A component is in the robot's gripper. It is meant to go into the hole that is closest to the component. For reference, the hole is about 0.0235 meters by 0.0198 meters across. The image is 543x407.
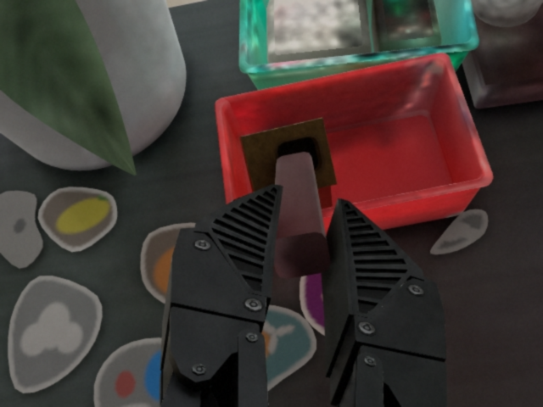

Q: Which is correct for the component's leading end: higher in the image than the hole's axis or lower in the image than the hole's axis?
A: lower
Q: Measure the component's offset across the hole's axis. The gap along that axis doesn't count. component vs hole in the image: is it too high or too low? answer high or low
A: low
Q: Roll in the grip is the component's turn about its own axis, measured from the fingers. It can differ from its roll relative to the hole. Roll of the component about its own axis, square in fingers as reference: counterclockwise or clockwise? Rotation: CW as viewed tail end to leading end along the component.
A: counterclockwise
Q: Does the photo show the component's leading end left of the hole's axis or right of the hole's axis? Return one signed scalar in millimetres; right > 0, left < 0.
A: -3.1
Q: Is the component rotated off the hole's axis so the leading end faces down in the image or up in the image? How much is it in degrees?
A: up, 14.1°
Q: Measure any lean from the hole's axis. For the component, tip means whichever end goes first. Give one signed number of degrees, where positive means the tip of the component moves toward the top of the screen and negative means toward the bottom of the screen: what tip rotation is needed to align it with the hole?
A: -14.1
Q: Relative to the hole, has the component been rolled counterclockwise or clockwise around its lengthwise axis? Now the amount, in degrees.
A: clockwise, 0.9°
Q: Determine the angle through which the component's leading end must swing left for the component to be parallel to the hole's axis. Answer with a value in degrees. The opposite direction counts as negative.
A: 7.4
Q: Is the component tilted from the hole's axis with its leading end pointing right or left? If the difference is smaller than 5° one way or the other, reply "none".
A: right
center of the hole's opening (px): (299, 156)
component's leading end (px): (295, 167)
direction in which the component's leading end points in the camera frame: [0.03, -0.34, 0.94]
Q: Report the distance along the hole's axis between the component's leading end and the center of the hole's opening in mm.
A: Can't tell exactly when looking along the axis: about 0 to 19 mm. A look from the side would help.
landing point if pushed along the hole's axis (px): (294, 167)
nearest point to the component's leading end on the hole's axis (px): (301, 157)
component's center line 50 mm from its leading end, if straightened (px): (312, 171)
